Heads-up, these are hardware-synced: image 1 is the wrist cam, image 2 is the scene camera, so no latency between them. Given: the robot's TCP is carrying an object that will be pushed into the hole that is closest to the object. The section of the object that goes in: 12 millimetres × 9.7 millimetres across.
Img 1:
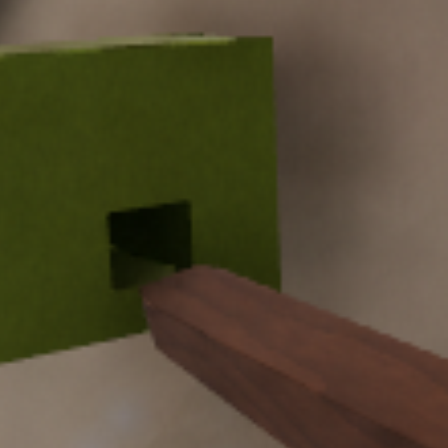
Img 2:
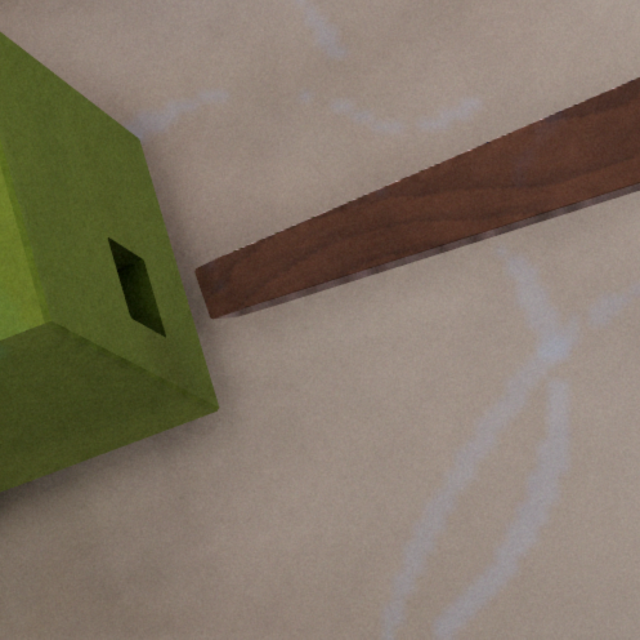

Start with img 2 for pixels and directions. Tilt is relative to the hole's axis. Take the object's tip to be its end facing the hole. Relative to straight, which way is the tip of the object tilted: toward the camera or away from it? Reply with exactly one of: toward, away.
away
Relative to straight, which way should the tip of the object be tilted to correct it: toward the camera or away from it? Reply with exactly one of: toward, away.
toward
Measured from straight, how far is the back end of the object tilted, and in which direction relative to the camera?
6°, toward the camera
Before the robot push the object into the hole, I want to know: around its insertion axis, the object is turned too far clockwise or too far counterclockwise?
Too far counterclockwise
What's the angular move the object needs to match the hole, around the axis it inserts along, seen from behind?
12 degrees clockwise
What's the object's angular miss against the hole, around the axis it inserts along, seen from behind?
12 degrees counterclockwise
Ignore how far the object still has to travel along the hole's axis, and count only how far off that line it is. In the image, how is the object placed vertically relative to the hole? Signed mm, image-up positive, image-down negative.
-4.1 mm
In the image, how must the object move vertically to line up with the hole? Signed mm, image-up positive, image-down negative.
+4.1 mm
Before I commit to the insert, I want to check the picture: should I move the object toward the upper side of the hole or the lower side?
Move it toward the upper side in the picture.
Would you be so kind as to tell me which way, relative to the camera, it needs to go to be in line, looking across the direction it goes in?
Away from the camera
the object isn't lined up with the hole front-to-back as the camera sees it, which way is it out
forward, toward the camera
